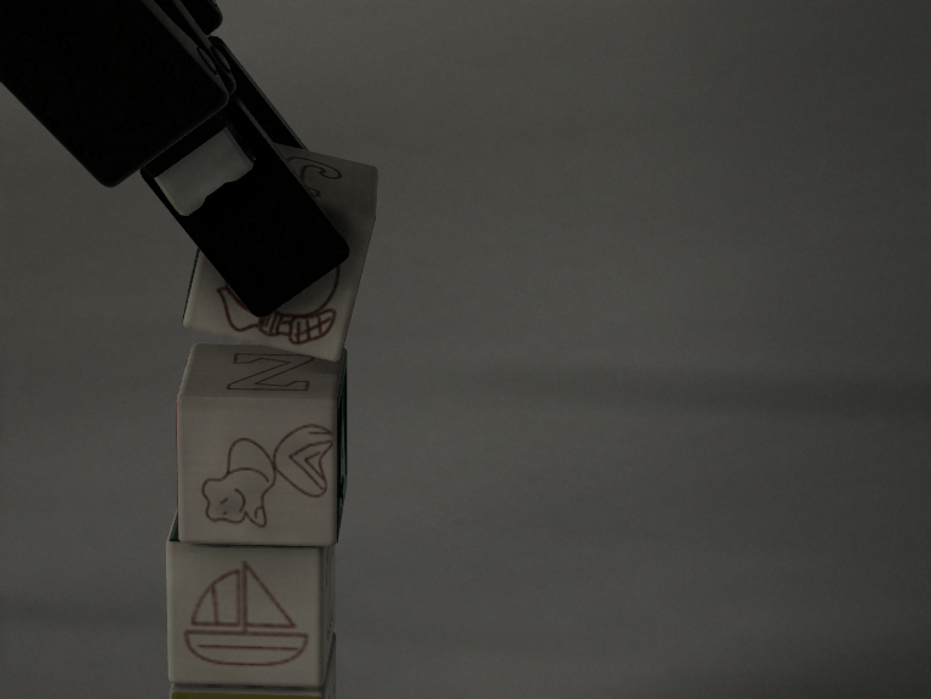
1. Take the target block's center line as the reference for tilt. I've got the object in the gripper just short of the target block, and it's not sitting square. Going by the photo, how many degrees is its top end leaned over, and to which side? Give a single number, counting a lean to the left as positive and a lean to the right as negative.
-13°
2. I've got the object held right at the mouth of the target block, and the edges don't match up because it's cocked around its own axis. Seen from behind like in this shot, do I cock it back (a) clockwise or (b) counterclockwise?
a
